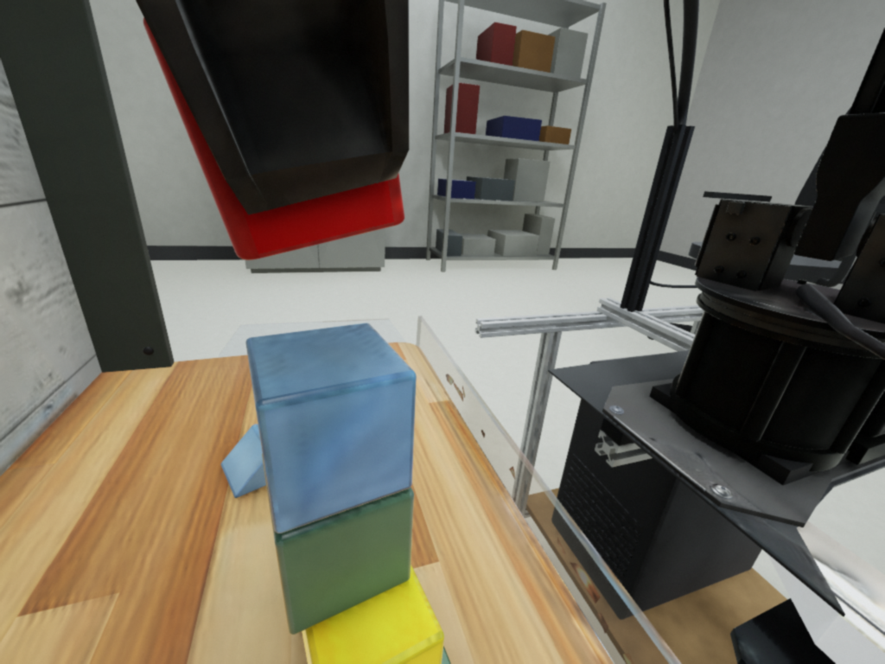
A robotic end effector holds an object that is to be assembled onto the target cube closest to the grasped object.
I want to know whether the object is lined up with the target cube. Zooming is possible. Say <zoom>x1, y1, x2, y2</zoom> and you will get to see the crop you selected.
<zoom>80, 80, 460, 460</zoom>
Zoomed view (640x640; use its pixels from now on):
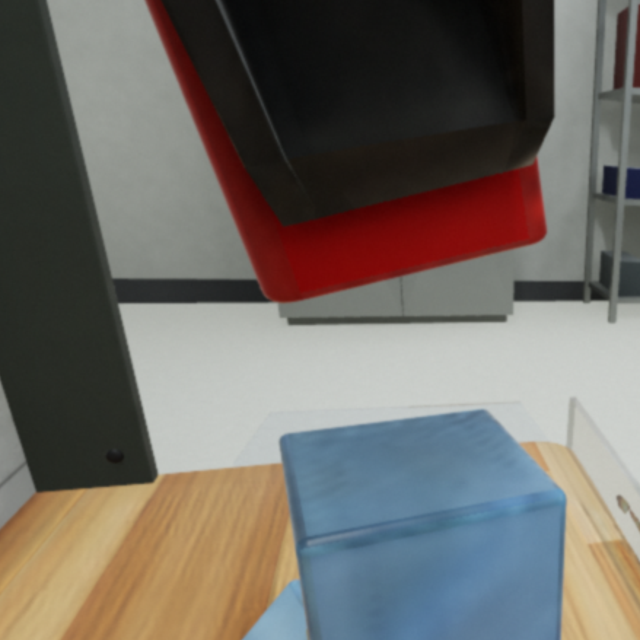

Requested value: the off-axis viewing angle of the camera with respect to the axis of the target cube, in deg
64

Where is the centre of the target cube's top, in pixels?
(414, 459)

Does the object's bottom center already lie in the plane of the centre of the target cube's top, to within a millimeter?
No

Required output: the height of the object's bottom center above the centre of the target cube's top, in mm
25.4

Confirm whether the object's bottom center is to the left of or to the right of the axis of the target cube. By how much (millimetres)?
0.9 mm left

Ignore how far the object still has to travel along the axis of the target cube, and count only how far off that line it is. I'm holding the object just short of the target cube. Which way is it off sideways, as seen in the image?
Left.

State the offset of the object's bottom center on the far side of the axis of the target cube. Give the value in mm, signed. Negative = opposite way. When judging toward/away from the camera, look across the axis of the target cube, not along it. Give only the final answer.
6.6

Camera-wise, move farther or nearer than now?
Nearer

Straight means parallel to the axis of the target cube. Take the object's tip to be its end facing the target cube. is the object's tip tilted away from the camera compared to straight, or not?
yes

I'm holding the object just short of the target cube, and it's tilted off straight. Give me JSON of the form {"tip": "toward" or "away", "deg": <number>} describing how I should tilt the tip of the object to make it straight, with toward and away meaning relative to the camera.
{"tip": "toward", "deg": 8}

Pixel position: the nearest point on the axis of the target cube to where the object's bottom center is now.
(401, 247)

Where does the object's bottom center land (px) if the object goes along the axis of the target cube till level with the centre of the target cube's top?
(405, 438)

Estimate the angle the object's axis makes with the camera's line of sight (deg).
75

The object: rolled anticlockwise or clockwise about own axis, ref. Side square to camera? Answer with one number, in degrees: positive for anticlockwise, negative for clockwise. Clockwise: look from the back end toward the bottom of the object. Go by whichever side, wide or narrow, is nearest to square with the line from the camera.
8

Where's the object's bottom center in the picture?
(392, 239)

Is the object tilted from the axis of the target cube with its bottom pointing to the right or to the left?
Right

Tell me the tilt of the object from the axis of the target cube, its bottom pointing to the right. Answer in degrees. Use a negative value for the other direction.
11
